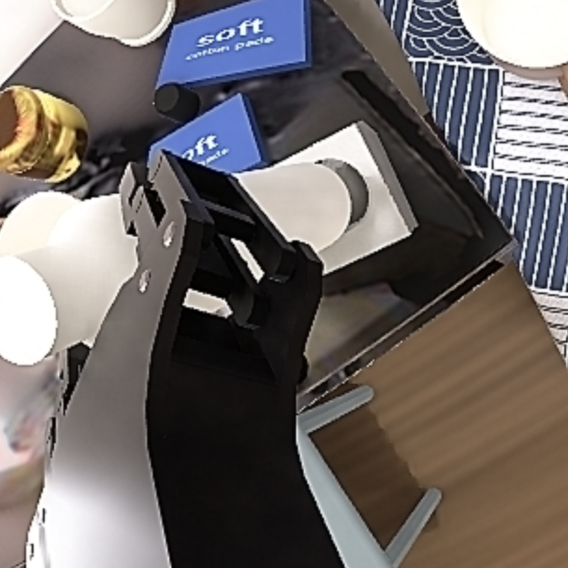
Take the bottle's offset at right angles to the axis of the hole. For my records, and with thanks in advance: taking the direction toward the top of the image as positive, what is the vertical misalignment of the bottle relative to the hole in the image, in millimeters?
+5.2 mm
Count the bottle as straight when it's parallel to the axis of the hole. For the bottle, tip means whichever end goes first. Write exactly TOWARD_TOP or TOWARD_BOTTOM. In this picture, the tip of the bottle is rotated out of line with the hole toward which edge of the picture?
TOWARD_BOTTOM
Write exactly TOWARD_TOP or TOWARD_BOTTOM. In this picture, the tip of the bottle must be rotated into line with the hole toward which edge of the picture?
TOWARD_TOP
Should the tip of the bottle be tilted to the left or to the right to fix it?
The tip should be tilted to the left.
